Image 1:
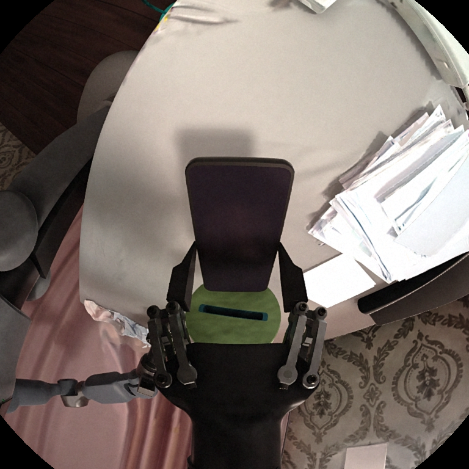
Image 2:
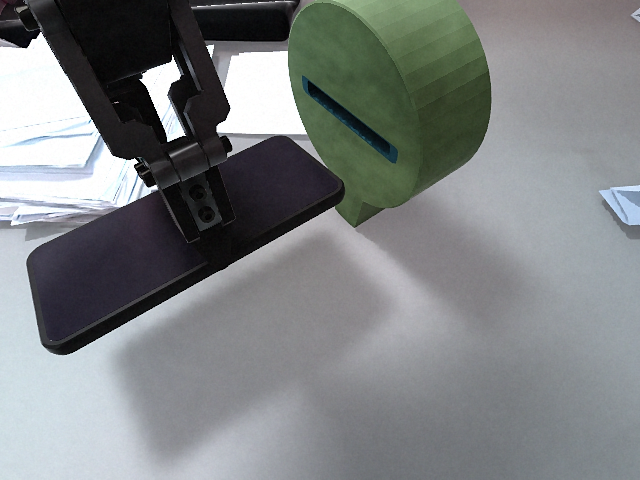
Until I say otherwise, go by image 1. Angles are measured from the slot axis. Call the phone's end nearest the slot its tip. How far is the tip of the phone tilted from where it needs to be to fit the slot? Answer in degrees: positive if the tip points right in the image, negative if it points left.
-2°

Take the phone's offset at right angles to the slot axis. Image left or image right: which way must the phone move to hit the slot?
Image left

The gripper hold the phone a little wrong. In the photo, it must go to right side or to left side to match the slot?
Left side

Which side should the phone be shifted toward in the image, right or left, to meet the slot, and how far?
Left, 4.2 mm

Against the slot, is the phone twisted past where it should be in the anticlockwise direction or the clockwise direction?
anticlockwise

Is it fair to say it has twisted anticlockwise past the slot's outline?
Yes

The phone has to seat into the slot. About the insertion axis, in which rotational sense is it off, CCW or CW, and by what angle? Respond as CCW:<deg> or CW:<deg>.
CCW:9

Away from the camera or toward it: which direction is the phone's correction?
Toward the camera.

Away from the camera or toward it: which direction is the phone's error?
Away from the camera.
